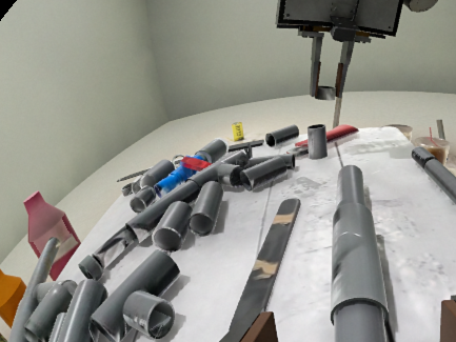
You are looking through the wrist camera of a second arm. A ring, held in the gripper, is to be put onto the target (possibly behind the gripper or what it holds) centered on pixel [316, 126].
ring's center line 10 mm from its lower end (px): [325, 92]
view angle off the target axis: 76.0 deg
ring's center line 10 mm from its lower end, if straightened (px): [324, 92]
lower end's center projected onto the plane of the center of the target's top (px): [326, 124]
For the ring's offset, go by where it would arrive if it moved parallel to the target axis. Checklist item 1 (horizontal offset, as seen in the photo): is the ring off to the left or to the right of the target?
Right
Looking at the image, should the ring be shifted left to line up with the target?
Yes
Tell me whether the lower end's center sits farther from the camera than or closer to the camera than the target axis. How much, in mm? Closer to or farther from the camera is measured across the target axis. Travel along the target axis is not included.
Hard to tell from this view: somewhere between 1.0 mm closer and 24.0 mm farther. A closer look or another angle would help.
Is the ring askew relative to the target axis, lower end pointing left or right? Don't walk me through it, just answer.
left
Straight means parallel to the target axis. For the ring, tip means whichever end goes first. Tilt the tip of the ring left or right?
Right
